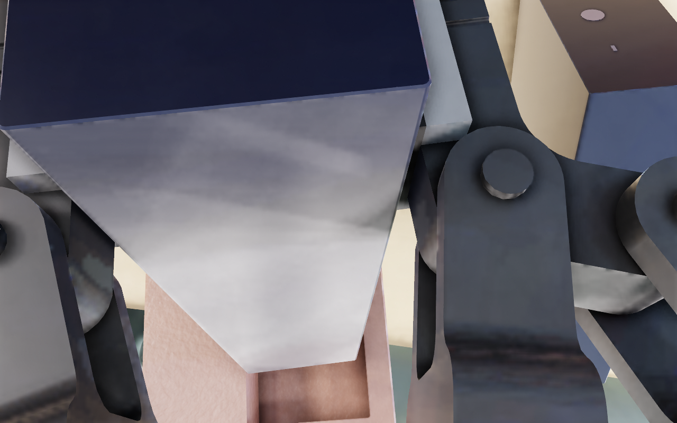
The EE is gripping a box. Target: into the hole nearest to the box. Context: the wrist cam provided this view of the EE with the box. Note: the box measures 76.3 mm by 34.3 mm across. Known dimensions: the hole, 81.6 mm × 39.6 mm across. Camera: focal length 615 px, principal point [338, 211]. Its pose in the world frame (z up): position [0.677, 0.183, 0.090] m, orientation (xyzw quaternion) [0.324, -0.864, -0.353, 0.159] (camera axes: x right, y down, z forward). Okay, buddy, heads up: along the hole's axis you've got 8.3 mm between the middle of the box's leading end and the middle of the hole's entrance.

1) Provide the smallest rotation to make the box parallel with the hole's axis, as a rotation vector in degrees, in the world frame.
[-4, 0, 5]

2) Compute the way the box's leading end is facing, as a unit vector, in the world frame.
[-0.62, 0.68, -0.39]
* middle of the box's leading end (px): [290, 251]

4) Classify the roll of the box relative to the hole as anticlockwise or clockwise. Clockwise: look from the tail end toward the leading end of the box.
anticlockwise

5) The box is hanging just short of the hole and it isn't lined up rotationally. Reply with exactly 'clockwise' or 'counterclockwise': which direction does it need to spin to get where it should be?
clockwise
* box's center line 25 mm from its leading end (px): [285, 225]
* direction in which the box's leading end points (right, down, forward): [-0.01, 0.37, 0.93]

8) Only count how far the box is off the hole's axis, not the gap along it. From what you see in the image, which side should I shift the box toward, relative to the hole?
The right

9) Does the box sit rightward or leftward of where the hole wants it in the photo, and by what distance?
Leftward, 3.0 mm
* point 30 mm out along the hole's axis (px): [287, 276]

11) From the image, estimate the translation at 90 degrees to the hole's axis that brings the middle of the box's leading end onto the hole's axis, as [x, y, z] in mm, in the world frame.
[-5.6, 2.6, 12.2]

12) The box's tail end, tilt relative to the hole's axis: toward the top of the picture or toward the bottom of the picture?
up

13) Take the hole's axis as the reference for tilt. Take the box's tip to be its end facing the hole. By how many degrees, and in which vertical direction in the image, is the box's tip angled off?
3° down
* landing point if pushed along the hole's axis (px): [294, 257]

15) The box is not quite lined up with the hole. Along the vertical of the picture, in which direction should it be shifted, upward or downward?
Downward

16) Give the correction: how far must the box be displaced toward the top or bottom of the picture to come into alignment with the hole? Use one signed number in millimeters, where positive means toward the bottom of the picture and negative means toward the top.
+13.4 mm
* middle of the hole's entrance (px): [301, 295]

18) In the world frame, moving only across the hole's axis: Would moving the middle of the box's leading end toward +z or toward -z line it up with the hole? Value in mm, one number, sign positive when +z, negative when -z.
+12.2
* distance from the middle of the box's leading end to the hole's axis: 13.7 mm
